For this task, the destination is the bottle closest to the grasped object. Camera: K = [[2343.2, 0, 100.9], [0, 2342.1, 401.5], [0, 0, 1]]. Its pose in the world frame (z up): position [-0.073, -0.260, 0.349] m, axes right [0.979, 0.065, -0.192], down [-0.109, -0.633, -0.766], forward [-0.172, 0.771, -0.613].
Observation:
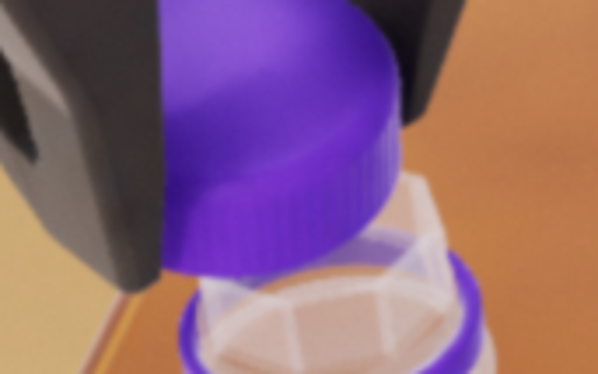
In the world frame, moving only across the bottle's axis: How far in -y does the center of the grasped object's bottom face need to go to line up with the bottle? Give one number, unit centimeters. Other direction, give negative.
0.41

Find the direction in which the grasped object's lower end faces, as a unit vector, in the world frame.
[-0.06, 0.17, -0.98]

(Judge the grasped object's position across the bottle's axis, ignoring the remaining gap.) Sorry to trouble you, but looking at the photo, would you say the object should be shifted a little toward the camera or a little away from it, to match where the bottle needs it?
toward

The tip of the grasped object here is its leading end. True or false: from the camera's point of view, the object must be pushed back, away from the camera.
False

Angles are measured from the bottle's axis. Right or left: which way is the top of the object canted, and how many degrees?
Right, 2.3 degrees

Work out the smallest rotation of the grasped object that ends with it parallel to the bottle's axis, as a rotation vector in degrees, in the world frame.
[-10, -3, 0]

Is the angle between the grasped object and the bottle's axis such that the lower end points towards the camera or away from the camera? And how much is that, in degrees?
Away, 9.8°

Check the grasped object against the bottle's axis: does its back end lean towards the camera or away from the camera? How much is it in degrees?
Towards, 9.8°

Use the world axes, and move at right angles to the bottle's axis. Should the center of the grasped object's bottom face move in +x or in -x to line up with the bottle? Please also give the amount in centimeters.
+x, 0.60 cm

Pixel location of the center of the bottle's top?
(313, 229)

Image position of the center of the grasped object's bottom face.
(241, 166)

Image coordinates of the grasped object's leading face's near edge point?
(259, 278)

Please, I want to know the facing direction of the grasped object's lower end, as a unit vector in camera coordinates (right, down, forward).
[0.14, 0.66, 0.74]

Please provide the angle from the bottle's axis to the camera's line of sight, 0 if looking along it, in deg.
55.2°

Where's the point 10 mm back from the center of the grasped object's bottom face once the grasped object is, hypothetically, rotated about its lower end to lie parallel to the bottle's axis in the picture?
(224, 75)

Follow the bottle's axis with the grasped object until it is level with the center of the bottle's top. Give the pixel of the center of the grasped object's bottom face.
(250, 212)
